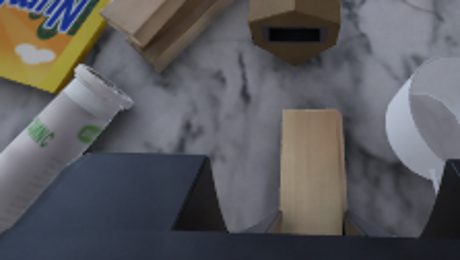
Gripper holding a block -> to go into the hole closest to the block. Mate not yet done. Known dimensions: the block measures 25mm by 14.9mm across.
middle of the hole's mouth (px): (294, 35)
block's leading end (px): (312, 111)
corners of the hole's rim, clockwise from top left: (267, 27), (322, 28), (320, 42), (269, 41)
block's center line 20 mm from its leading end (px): (313, 162)
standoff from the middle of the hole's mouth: 32.3 mm
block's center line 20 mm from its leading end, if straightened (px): (313, 161)
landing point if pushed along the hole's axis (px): (311, 45)
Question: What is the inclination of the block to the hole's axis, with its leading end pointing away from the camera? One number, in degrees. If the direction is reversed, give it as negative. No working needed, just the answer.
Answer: -4
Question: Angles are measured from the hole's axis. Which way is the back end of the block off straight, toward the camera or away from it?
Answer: Away from the camera, by 4°.
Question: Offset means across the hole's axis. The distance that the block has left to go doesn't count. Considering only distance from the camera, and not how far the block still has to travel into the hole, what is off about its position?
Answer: It is too far from the camera
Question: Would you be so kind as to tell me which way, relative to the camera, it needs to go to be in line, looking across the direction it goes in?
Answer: Toward the camera
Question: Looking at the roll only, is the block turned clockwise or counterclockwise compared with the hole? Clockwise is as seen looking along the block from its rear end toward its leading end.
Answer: counterclockwise
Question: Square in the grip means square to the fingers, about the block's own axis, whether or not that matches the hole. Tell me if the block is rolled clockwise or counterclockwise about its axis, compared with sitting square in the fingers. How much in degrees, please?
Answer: 13 degrees counterclockwise
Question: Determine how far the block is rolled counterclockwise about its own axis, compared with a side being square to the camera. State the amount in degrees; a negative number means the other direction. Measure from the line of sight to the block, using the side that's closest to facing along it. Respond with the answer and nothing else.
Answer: 12
